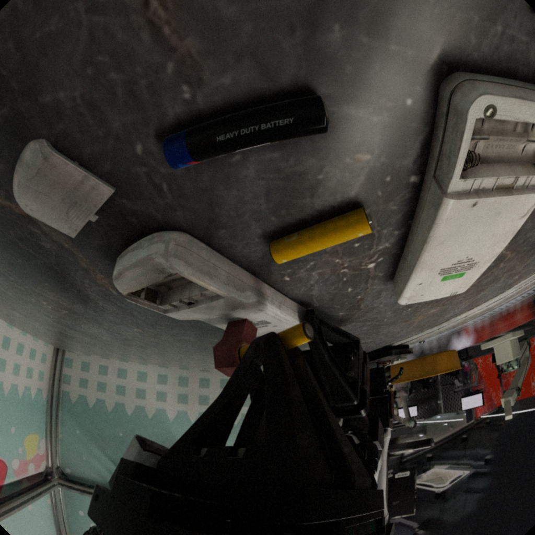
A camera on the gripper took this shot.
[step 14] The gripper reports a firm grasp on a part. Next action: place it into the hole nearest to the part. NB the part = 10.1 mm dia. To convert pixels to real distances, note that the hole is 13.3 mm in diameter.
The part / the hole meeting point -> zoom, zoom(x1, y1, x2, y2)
zoom(200, 290, 320, 410)
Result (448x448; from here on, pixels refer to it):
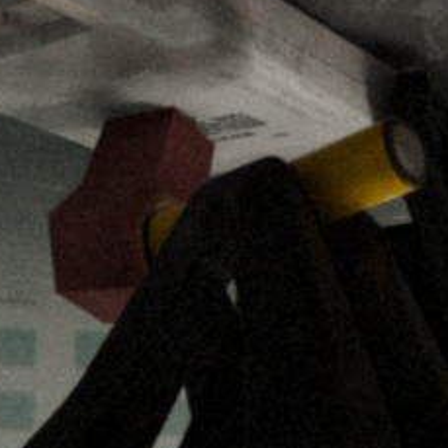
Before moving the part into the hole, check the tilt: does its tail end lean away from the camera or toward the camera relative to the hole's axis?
toward
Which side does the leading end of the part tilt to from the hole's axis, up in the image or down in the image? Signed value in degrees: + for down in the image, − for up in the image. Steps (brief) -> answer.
Leading end at [165, 246]
30 mm back along its center line: [327, 184]
If it were straight, that would be at [341, 224]
The difference has a component of 41.4 px up in the image
At about 7.26 px/mm, that's 41.4 / 7.26 = 5.7 mm
Its tail end leans asin(5.7 / 30) = 11° that way, so its leading end points down in the image
=> 11
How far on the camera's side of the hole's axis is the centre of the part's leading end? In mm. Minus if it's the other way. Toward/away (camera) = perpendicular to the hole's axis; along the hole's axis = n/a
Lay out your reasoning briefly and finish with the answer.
Leading end at [165, 246], hole at [168, 242]
Gap along the axis ≈ 3.1 mm
Pushed straight in, it lands at [149, 248]
Its miss has a component of 19.9 px toward the camera
Scale that way ≈ 3.92 px/mm
Offset = 19.9 / 3.92 = 5.1 mm
=> 5.1
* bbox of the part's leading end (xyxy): [141, 215, 187, 277]
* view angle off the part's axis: 51 deg
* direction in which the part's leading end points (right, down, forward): [-0.78, 0.46, 0.43]
